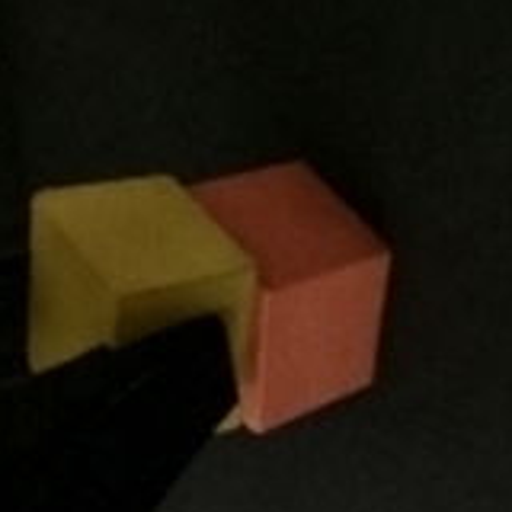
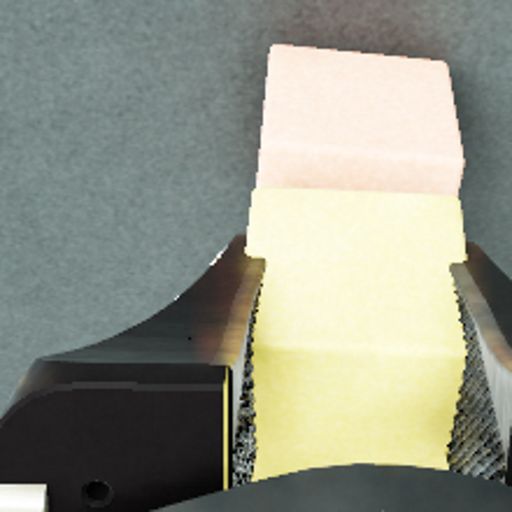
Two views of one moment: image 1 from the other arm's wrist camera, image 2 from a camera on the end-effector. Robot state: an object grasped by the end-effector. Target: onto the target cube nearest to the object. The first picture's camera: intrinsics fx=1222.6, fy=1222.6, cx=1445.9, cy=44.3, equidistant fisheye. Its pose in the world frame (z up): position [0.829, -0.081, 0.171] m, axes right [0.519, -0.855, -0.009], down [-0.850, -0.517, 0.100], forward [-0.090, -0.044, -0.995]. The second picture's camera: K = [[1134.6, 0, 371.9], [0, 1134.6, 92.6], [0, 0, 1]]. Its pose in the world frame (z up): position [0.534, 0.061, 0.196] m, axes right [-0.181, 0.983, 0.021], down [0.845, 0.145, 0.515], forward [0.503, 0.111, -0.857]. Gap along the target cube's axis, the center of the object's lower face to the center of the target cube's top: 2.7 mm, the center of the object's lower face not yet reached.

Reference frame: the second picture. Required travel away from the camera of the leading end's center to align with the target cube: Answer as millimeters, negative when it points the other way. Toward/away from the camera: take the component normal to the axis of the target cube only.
-4
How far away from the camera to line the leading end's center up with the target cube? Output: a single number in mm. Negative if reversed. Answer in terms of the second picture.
-4
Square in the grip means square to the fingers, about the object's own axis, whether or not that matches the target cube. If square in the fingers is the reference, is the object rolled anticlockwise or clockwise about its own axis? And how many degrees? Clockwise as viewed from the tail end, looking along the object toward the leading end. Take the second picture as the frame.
clockwise, 1°
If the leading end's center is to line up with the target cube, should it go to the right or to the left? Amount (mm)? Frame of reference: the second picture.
0 mm
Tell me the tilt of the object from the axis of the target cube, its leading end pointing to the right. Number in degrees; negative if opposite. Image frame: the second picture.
+1
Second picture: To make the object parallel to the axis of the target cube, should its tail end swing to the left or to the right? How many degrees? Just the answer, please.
right, 1°
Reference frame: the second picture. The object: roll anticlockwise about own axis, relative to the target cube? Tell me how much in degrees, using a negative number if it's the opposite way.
+4
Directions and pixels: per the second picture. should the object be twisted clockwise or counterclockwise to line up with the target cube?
clockwise
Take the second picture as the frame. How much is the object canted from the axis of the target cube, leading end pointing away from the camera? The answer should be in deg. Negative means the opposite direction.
-6
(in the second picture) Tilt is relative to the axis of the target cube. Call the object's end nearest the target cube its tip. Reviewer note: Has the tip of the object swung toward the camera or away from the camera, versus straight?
The tip has swung 6° toward the camera.
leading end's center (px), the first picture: (203, 298)
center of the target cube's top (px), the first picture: (213, 313)
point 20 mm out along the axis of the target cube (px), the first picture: (137, 341)
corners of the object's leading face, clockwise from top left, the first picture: (170, 172), (260, 264), (244, 425), (153, 328)
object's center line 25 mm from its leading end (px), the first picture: (105, 321)
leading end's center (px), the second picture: (351, 261)
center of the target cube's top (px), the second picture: (351, 233)
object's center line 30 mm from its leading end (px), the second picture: (350, 401)
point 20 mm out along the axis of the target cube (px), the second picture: (352, 311)
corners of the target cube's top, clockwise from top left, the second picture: (261, 142), (465, 162), (432, 316), (245, 300)
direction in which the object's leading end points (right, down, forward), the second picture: [-0.01, -0.60, 0.80]
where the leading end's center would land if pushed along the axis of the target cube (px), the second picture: (351, 251)
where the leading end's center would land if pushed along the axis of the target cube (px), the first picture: (213, 295)
